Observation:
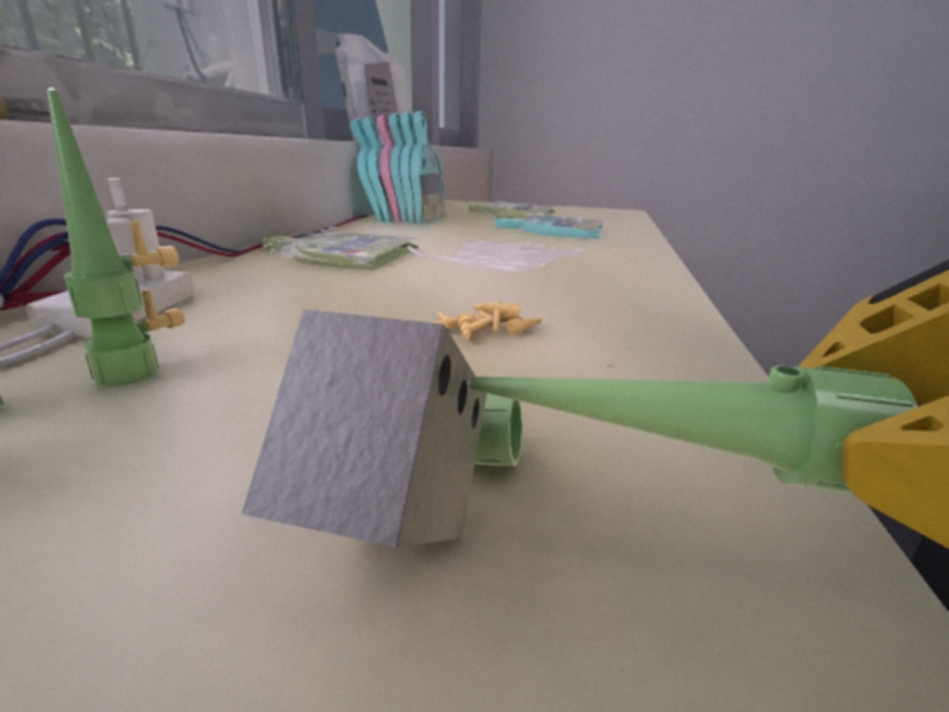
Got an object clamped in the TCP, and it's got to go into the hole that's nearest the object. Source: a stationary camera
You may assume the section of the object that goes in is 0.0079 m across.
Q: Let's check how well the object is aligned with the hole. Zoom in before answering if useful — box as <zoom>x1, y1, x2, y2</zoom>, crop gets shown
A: <zoom>420, 310, 570, 460</zoom>
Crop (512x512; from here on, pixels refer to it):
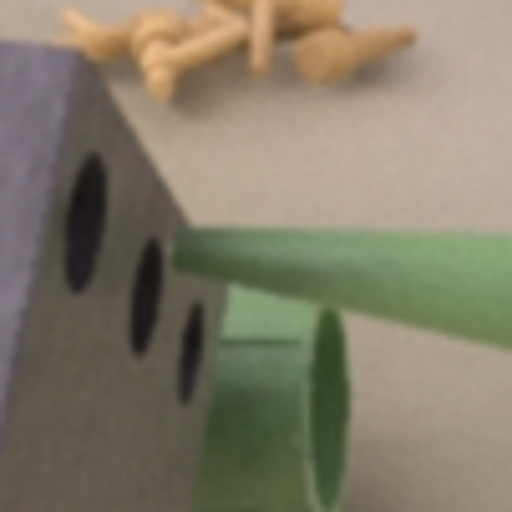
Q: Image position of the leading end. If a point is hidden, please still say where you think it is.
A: (167, 246)
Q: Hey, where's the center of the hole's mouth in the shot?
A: (146, 297)
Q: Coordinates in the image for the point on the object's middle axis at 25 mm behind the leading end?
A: (464, 286)
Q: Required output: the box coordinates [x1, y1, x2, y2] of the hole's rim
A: [129, 236, 162, 358]
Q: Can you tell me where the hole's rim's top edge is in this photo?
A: (154, 236)
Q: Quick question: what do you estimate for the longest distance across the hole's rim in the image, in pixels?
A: 123 px
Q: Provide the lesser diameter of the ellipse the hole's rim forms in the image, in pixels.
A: 28 px
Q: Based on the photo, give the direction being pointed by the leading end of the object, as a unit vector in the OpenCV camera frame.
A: [-0.97, -0.12, 0.22]
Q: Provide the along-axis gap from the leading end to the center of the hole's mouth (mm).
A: 1.4 mm
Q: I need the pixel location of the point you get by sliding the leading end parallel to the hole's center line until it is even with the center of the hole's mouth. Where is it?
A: (150, 244)
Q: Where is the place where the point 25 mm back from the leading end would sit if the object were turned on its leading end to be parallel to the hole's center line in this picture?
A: (464, 286)
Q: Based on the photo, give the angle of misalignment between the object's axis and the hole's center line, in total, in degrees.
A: 0 deg
